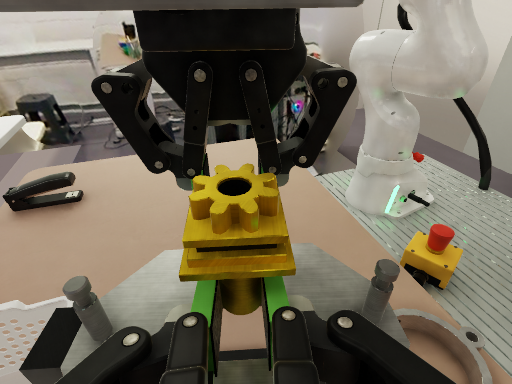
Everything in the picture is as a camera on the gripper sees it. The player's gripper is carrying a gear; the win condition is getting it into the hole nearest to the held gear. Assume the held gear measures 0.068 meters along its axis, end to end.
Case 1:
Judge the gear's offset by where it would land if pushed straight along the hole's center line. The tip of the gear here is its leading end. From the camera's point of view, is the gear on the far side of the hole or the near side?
The far side
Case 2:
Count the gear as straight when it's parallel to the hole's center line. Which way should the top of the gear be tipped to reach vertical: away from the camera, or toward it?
away
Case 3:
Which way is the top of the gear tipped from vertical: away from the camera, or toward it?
toward
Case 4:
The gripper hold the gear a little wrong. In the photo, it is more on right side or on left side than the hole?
Right side
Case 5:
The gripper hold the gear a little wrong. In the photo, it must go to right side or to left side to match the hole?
Left side
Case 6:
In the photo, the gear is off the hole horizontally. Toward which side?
The right side
